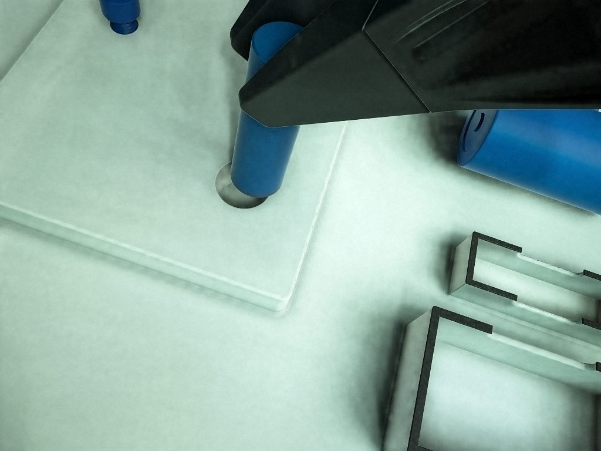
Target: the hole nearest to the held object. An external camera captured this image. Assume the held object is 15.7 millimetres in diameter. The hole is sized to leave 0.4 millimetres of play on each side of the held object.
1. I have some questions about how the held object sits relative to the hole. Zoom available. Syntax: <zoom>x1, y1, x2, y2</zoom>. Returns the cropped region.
<zoom>200, 100, 340, 240</zoom>
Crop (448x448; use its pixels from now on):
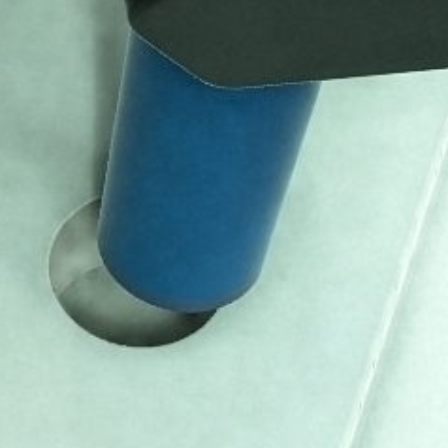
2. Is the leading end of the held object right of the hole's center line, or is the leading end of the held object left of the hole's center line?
right
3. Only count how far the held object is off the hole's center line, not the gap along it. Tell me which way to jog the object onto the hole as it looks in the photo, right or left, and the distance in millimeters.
Left, 3.6 millimeters
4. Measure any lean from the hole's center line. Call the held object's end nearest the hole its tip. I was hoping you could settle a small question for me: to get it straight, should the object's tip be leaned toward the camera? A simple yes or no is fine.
No
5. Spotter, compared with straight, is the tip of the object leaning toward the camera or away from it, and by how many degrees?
Toward the camera, 5°
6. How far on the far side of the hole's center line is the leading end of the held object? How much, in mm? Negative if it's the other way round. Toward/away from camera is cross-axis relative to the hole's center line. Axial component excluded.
0.6
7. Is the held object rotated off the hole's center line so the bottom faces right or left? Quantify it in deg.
left, 2°
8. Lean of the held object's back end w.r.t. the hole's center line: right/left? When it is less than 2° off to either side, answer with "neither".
right
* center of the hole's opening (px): (139, 267)
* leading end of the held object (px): (181, 244)
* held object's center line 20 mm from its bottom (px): (215, 104)
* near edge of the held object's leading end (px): (172, 314)
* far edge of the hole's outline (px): (150, 192)
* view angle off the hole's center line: 30°
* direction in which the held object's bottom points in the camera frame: [-0.21, 0.50, 0.84]
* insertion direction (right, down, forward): [-0.16, 0.42, 0.89]
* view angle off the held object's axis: 36°
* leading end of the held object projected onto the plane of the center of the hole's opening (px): (177, 267)
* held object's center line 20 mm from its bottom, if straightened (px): (202, 121)
